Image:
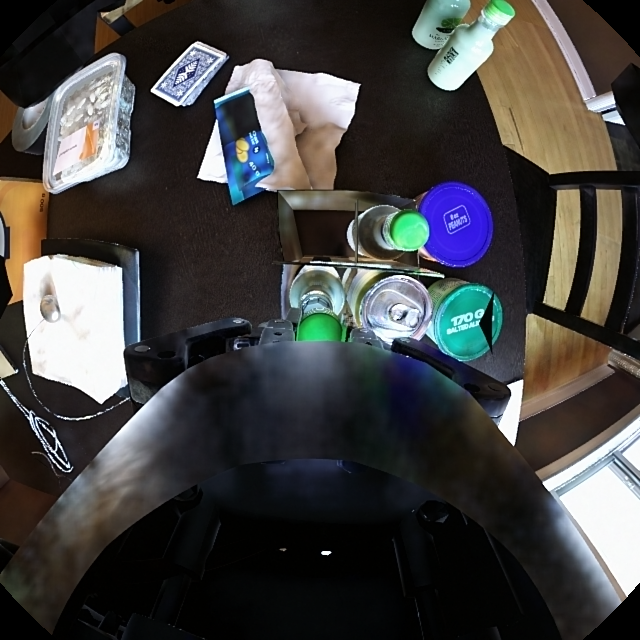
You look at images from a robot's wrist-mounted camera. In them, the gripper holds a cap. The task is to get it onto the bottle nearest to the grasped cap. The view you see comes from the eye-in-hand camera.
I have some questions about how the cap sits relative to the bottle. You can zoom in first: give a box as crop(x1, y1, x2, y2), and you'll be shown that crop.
crop(260, 260, 360, 360)
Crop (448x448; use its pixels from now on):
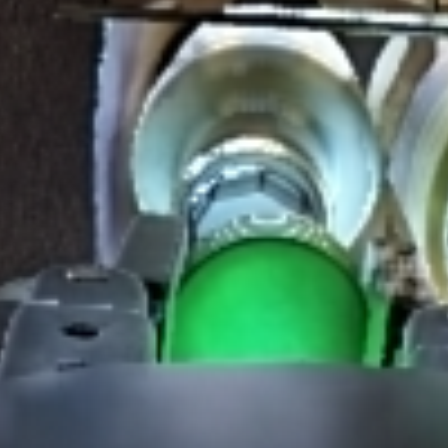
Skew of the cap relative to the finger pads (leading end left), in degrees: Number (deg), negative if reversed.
0.4
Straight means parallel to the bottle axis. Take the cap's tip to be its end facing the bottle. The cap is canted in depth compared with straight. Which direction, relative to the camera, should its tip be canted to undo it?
Toward the camera
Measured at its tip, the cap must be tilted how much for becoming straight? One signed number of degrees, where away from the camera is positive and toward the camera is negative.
-3.3°
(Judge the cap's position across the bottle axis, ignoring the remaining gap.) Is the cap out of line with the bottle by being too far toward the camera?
No
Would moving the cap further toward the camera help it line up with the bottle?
Yes
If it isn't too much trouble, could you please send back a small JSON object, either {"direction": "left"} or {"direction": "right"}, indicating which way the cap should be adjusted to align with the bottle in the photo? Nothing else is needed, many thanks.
{"direction": "left"}
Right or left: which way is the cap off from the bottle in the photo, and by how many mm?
Right, 2.7 mm
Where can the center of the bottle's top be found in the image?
[250, 254]
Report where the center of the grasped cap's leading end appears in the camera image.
[268, 302]
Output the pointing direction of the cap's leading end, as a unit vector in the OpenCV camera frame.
[0.00, -0.21, 0.98]
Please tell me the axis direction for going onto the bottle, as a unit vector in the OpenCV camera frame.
[0.01, -0.27, 0.96]
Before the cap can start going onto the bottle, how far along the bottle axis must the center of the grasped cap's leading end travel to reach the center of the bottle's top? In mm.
Unclear when looking along the axis: probably 0 to 13 mm. A side view would settle it.
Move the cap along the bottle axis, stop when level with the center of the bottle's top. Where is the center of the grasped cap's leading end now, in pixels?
[268, 290]
